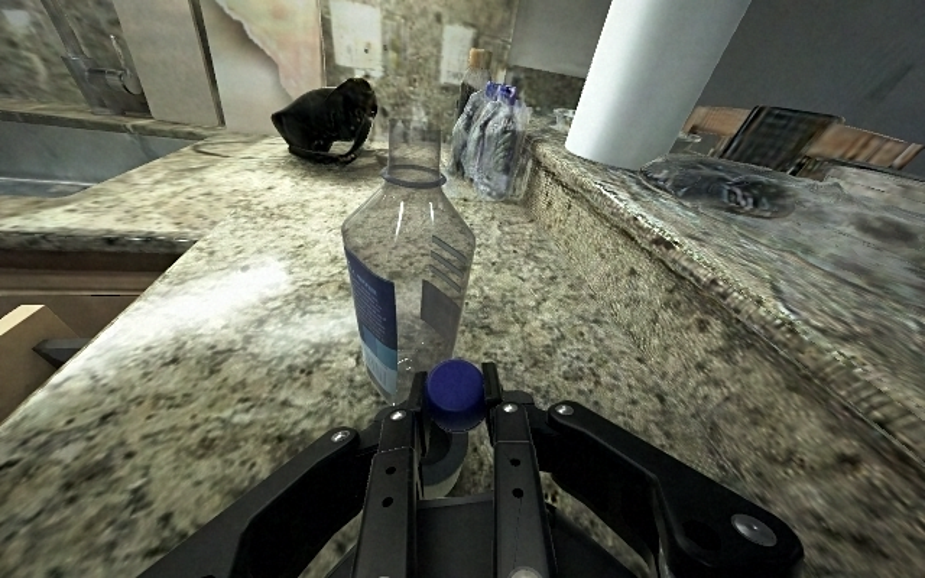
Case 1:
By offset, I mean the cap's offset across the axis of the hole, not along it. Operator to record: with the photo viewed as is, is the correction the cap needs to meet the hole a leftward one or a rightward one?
Leftward
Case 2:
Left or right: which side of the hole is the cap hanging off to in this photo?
right
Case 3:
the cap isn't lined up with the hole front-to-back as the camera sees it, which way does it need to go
forward, toward the camera
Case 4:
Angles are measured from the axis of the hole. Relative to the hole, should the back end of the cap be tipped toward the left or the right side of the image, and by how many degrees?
Toward the right side, 9 degrees
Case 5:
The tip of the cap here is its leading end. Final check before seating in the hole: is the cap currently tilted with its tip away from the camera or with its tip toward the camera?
It is tilted with its tip 8° away from the camera.
